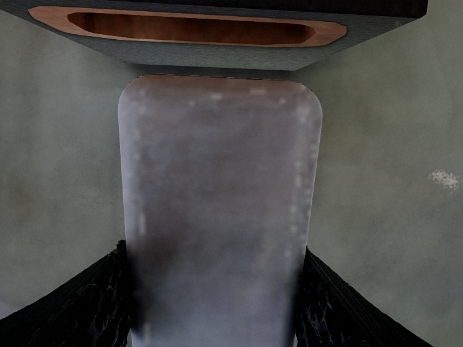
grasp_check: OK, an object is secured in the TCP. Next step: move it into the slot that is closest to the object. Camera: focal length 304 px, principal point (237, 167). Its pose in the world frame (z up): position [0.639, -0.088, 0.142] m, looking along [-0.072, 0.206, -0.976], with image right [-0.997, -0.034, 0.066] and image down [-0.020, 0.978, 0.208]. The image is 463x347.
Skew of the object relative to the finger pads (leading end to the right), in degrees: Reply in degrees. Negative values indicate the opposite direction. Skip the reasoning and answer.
0
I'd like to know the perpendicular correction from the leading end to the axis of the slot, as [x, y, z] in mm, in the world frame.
[6.3, 0.0, 4.3]
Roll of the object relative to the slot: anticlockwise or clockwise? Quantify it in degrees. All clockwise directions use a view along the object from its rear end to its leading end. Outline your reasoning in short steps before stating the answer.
Across its leading end, its midline runs from (137, 72) to (307, 81)
Matched to the slot, that would run from (136, 72) to (306, 81)
So it's rolled about 2° anticlockwise
Answer: Anticlockwise, 2°
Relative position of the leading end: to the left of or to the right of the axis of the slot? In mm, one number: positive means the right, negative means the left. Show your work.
Leading end at (223, 76), slot at (196, 31)
Gap along the axis ≈ 9.2 mm
Pushed straight in, it lands at (224, 37)
Its miss has a component of 27.4 px to the right
Scale that way ≈ 4.31 px/mm
Offset = 27.4 / 4.31 = 6.4 mm
Answer: 6.4
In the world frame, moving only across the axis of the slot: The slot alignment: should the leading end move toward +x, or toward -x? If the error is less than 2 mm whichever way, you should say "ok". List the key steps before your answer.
Move to the right ≈ -6.4 mm, along [-1.00, 0.00, -0.02]
Move away from the viewer ≈ -4.1 mm, along [0.02, 0.00, -1.00]
x: -6.4 × -1.0 + -4.1 × 0.02 = 6.3 mm
Answer: +x
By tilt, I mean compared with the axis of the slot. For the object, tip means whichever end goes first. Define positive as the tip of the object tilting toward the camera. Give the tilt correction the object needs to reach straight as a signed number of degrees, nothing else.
-5
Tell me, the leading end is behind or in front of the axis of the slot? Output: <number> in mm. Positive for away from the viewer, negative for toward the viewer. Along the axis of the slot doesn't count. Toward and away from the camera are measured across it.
4.1
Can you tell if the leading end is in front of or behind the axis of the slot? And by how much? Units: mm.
Behind, 4.1 mm
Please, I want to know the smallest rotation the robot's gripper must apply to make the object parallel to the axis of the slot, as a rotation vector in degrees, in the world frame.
[5, 0, 1]
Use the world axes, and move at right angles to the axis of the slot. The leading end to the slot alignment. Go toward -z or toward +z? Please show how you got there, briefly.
Move to the right ≈ -6.4 mm, along [-1.00, 0.00, -0.02]
Move away from the viewer ≈ -4.1 mm, along [0.02, 0.00, -1.00]
z: -6.4 × -0.02 + -4.1 × -1.0 = 4.2 mm
Answer: +z
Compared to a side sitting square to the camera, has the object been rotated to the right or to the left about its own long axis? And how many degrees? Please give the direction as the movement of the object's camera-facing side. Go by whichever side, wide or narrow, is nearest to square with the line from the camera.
Left, 1°
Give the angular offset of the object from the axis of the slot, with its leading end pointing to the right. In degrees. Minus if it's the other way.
1
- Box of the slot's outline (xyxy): [68, 12, 314, 44]
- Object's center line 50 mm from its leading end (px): (216, 254)
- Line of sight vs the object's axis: 90°
